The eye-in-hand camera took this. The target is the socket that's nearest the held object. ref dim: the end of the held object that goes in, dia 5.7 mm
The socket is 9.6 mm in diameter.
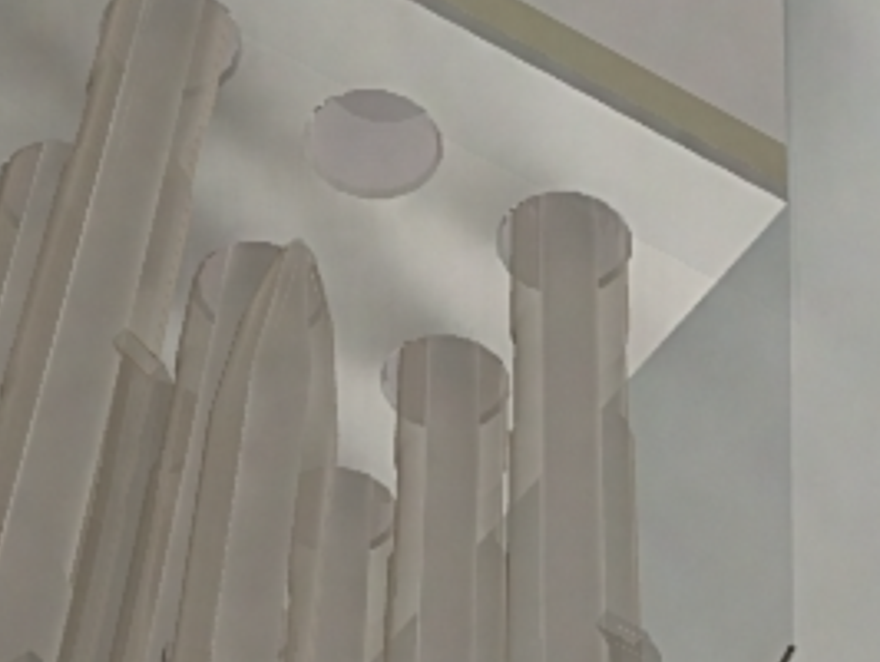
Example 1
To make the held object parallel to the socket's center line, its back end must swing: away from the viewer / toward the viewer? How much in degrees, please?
0 deg
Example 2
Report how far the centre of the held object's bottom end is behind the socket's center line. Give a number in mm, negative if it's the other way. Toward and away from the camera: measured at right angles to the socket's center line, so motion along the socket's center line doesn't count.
3.4
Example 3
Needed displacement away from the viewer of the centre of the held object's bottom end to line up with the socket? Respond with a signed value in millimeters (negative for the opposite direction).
-3.4
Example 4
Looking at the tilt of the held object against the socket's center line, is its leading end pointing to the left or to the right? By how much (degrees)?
left, 1 deg
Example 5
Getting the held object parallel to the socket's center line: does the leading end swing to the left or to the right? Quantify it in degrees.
right, 1 deg
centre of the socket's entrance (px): (372, 144)
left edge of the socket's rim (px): (308, 134)
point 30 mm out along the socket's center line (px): (332, 419)
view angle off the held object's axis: 40 deg
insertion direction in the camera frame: [0.04, -0.67, 0.74]
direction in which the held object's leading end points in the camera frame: [0.01, -0.67, 0.75]
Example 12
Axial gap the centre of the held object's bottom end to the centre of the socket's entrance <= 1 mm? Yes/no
no
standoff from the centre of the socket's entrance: 8.3 mm
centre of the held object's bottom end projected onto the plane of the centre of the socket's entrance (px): (309, 169)
